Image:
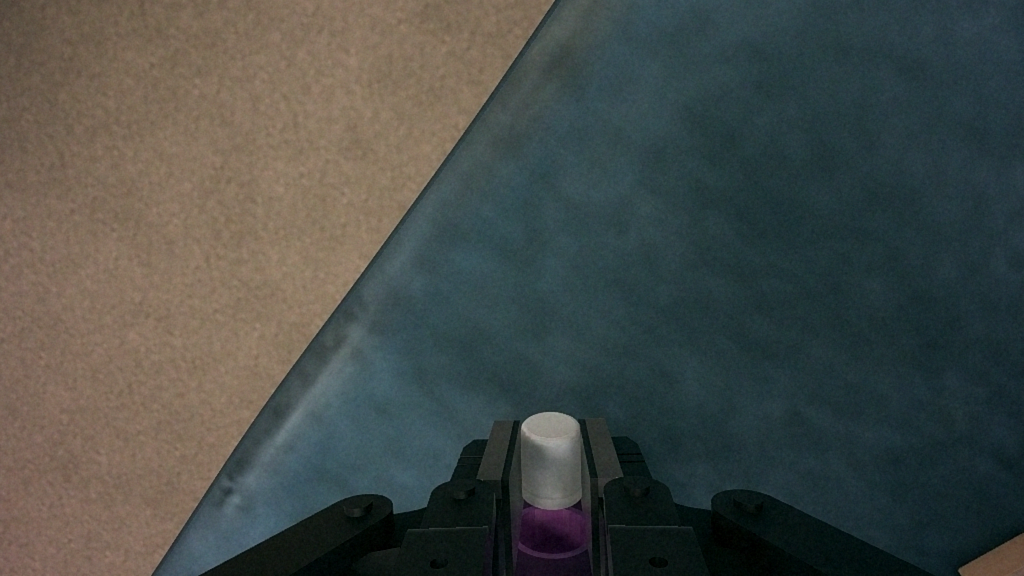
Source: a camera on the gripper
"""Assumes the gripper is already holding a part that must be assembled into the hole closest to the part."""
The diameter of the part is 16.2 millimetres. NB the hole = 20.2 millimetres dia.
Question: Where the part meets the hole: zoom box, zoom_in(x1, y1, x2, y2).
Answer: zoom_in(420, 306, 690, 576)
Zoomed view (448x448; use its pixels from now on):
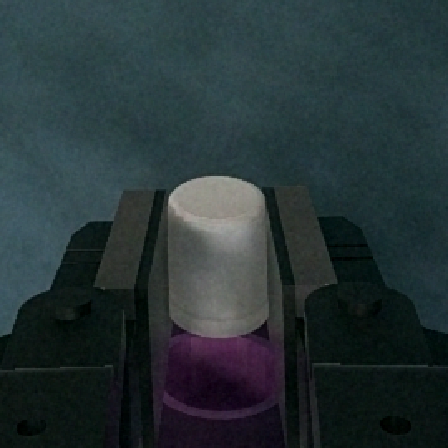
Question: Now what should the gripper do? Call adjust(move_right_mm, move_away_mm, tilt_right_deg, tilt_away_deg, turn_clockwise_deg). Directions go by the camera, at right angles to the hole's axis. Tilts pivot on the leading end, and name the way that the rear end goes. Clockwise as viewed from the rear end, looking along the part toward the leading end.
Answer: adjust(-0.1, 3.5, 0, 5, 0)
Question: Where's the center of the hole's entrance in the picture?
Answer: (218,370)
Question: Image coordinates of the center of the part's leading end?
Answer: (218,304)
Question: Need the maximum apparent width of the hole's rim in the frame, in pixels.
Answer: 125
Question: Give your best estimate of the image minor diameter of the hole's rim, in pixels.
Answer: 76
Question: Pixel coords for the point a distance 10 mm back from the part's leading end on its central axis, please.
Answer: (217,248)
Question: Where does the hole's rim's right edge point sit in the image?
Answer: (282,371)
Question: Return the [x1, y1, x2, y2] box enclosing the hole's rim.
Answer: [156, 334, 281, 411]
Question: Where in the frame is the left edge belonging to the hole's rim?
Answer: (156,369)
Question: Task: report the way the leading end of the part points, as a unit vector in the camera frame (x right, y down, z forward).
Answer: [0.03, 0.95, 0.30]
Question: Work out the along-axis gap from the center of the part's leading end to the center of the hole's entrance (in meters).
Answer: 0.014
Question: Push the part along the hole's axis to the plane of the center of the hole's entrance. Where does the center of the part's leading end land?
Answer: (219,384)
